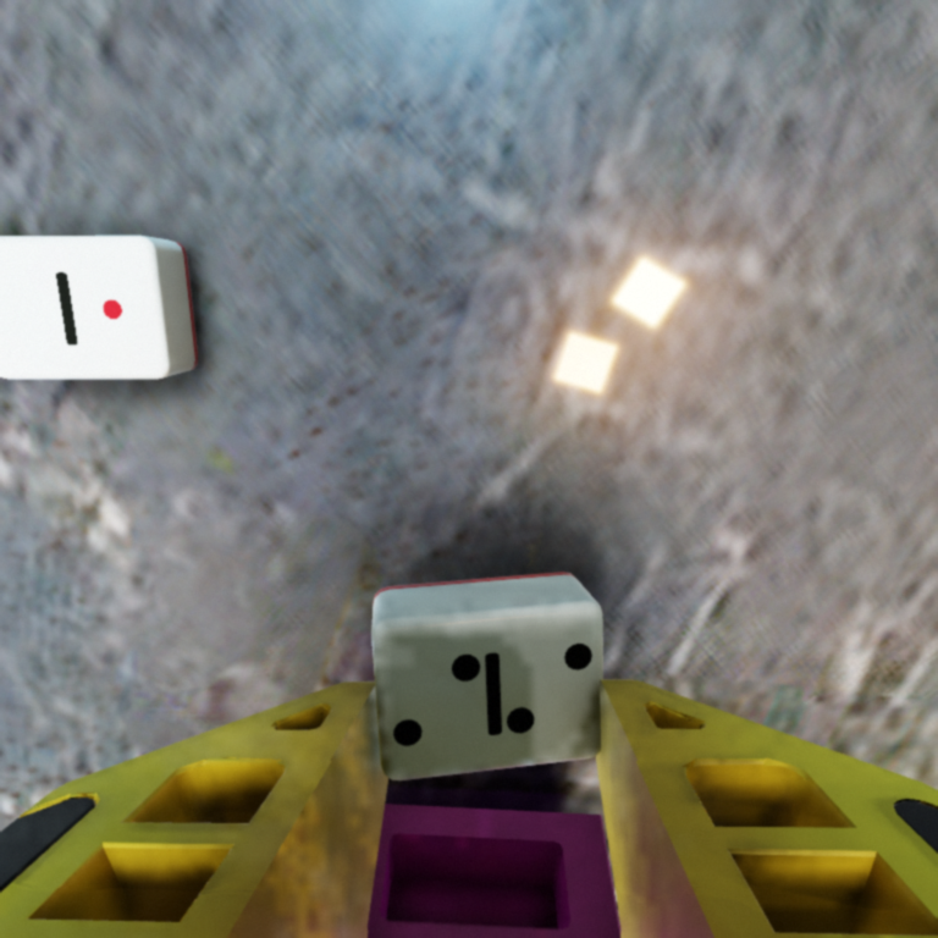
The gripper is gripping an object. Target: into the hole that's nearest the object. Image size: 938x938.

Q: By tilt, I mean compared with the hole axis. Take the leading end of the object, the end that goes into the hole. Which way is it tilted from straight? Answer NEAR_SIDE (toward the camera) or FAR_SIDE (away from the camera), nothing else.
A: NEAR_SIDE

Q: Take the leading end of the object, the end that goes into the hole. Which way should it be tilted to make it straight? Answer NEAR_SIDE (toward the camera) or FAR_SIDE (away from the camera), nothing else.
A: FAR_SIDE

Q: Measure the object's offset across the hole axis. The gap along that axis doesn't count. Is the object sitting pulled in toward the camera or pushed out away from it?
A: Pulled in toward the camera, 1.8 mm.

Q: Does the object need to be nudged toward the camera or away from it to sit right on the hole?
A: Away from it

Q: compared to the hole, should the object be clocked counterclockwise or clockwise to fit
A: clockwise

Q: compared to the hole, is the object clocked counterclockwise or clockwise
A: counterclockwise

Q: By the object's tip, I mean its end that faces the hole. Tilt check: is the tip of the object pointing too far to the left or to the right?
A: right

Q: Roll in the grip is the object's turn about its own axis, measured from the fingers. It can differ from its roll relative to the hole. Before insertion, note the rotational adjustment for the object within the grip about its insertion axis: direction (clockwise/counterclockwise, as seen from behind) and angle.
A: Clockwise, 11°

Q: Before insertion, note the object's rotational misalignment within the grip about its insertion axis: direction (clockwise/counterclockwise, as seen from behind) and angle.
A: Counterclockwise, 11°

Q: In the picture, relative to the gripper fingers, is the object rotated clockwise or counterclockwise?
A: It's rotated counterclockwise.
